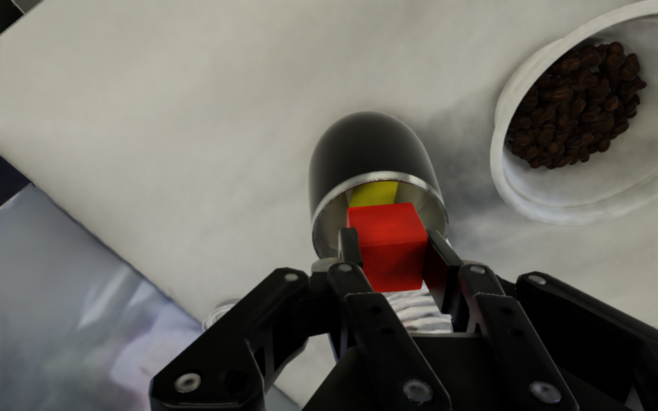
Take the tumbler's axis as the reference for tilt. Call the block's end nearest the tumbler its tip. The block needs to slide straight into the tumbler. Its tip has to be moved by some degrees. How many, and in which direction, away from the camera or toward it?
3 degrees, toward the camera.
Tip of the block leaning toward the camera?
No
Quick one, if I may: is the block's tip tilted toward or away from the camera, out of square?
Away
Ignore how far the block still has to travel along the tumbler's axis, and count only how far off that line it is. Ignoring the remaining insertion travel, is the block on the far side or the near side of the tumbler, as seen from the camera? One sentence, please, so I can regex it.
It is on the near side.
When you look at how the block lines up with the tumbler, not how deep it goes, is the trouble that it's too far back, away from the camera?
No
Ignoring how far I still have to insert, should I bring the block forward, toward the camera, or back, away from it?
I should bring it back.
